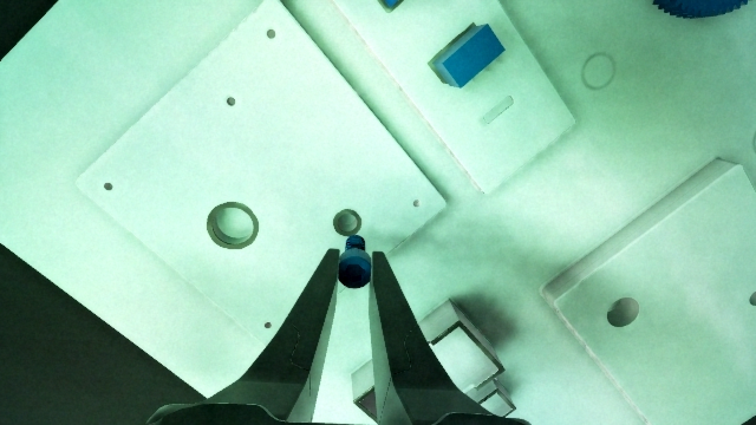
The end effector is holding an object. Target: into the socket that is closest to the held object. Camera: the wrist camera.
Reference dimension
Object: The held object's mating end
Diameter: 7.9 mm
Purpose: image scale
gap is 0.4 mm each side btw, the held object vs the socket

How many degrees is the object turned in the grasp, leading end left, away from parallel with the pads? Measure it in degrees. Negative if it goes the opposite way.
0
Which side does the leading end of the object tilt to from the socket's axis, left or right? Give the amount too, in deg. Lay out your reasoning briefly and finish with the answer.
Leading end at (355,243)
20 mm back along its center line: (354,263)
If it were straight, that would be at (358,265)
The difference has a component of 3.7 px left
At about 2.78 px/mm, that's 3.7 / 2.78 = 1.3 mm
Its back end leans asin(1.3 / 20) = 4° that way, so its leading end points right
Final answer: right, 4°
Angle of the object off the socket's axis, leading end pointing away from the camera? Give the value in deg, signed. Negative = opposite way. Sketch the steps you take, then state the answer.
Leading end at (355,243)
20 mm back along its center line: (354,263)
If it were straight, that would be at (358,265)
The difference has a component of 1.7 px closer to the camera
At about 2.5 px/mm, that's 1.7 / 2.5 = 0.7 mm
Its back end leans asin(0.7 / 20) = 2° that way, so its leading end points farther from the camera
Final answer: 2
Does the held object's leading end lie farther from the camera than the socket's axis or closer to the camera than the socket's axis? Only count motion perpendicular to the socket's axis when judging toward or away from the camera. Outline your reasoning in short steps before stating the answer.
Leading end at (355,243), socket at (347,223)
Gap along the axis ≈ 18.7 mm
Pushed straight in, it lands at (352,226)
Its miss has a component of 4.6 px farther from the camera
Scale that way ≈ 2.11 px/mm
Offset = 4.6 / 2.11 = 2.2 mm
Final answer: farther
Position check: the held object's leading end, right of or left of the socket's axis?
right
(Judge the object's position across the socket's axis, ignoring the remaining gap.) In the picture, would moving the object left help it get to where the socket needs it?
Yes
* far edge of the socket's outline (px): (348,232)
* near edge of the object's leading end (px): (354,234)
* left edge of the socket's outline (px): (337,224)
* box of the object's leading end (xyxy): [345, 234, 365, 252]
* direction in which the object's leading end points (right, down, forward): [-0.04, -0.30, 0.95]
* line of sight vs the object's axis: 22°
